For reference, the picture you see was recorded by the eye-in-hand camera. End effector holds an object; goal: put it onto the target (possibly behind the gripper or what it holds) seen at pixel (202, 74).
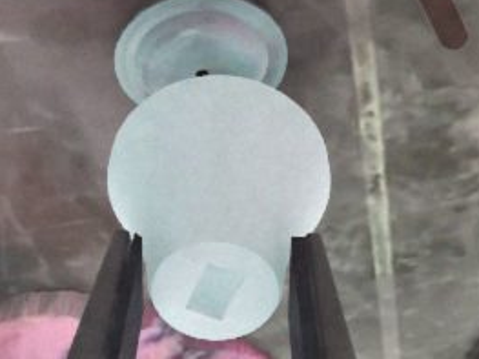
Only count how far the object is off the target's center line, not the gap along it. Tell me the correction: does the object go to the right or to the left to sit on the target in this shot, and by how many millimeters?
To the left, 3 millimeters

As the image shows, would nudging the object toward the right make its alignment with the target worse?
Yes

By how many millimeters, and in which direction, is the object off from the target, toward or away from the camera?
8 mm away from the camera

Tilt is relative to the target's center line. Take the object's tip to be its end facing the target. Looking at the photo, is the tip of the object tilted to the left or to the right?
To the right.

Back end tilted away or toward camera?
toward

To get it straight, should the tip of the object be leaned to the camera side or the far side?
Lean it 13.9° to the camera side.

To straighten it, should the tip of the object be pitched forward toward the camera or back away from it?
The tip should be pitched forward toward the camera.
